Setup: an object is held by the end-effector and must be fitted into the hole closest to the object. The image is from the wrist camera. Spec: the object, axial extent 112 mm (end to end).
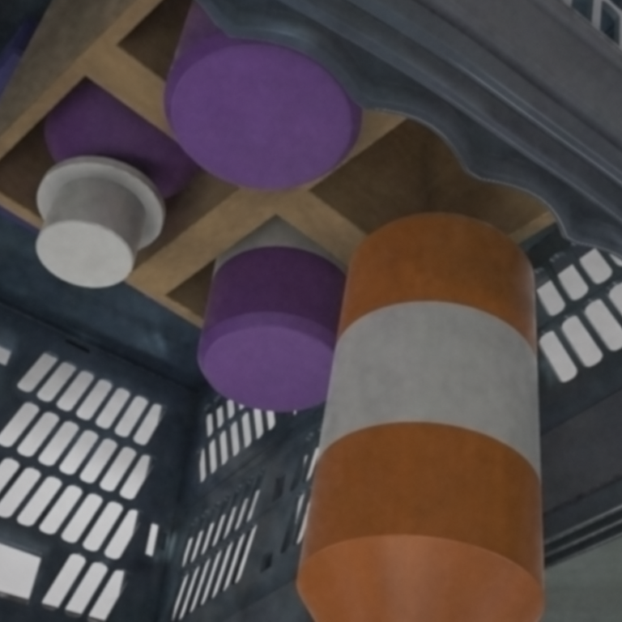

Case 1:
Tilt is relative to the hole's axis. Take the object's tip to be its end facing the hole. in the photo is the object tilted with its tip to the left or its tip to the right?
right
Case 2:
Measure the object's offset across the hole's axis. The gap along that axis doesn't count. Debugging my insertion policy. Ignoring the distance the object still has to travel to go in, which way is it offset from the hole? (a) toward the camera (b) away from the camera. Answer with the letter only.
a
